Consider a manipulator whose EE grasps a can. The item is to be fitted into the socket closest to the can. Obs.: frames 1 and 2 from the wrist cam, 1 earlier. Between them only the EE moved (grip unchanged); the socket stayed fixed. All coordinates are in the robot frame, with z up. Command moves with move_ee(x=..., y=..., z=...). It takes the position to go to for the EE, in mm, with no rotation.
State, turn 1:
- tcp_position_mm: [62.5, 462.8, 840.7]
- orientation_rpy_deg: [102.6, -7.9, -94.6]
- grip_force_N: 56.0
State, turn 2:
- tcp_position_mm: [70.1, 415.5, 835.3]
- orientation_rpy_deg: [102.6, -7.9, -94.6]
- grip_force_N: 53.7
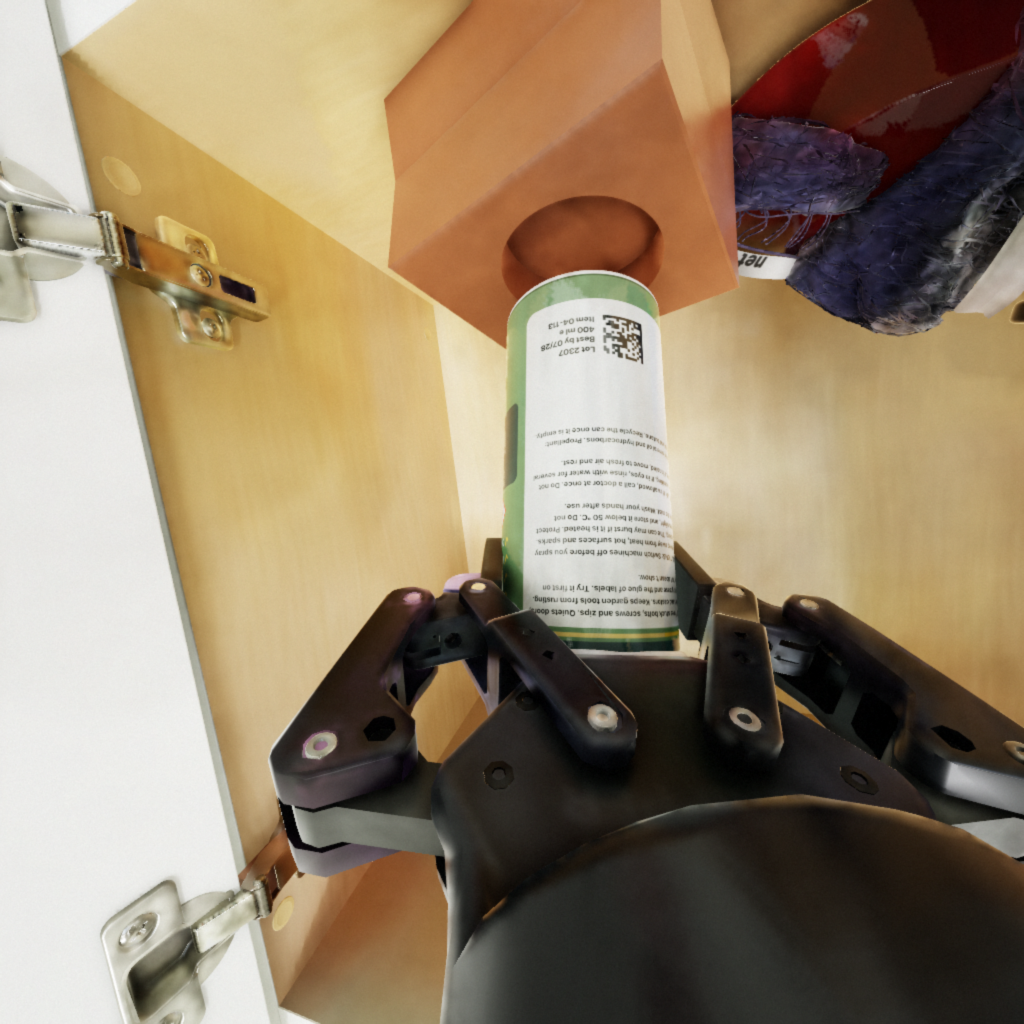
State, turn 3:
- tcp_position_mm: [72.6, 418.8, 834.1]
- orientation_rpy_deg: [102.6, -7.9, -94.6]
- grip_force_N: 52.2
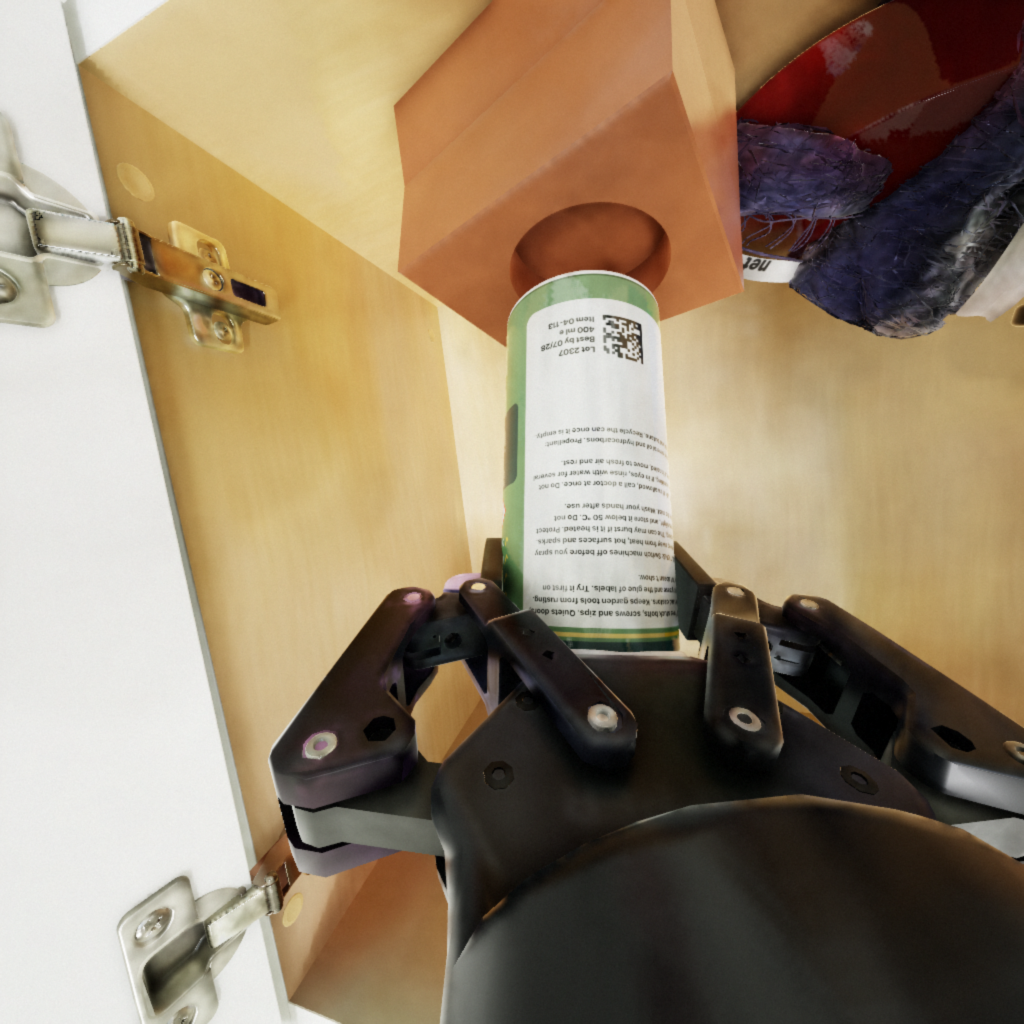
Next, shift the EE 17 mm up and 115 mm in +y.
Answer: move_ee(x=72.6, y=533.8, z=851.1)
